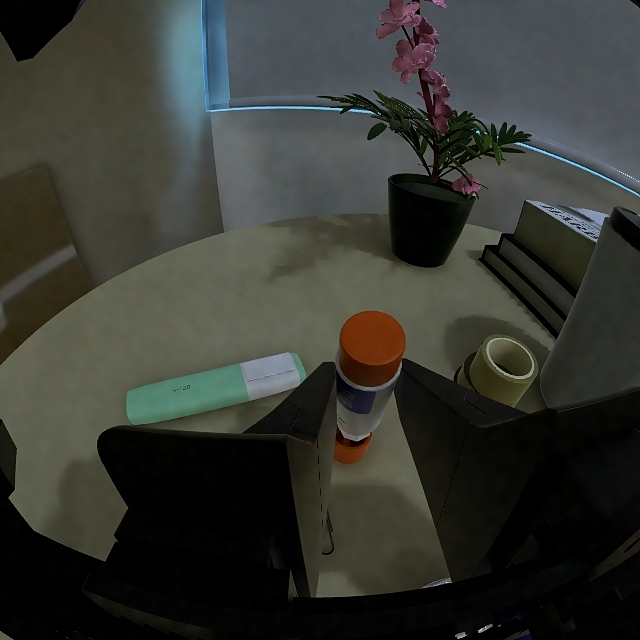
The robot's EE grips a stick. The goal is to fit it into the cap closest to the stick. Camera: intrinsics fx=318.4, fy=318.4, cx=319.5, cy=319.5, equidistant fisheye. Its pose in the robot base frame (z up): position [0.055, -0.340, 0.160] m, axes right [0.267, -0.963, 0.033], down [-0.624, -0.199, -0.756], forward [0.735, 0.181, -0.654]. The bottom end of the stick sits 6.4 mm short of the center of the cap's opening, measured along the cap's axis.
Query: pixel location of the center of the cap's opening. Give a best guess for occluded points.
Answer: (351, 431)
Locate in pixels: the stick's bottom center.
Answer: (355, 424)
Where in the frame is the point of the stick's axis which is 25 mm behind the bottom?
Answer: (359, 406)
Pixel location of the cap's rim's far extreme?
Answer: (354, 416)
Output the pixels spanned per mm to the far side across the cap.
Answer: 1.7
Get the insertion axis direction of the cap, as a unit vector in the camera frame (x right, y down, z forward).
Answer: [-0.03, 0.76, 0.65]
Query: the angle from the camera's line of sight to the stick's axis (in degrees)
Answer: 18
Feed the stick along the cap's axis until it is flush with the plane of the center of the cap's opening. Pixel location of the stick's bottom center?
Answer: (354, 431)
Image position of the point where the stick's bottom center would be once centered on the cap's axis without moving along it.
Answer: (352, 424)
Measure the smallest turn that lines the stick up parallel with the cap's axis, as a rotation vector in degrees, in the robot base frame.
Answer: [0, 13, 0]
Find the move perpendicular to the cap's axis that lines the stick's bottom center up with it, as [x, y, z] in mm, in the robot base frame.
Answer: [-0.3, 1.5, 0.0]
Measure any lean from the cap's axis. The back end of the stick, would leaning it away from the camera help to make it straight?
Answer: Yes
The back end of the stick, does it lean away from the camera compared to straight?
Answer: No
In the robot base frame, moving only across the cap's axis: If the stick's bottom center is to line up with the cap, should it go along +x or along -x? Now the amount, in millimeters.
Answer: 0 mm
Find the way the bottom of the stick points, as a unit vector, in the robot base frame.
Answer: [0.23, -0.01, -0.97]
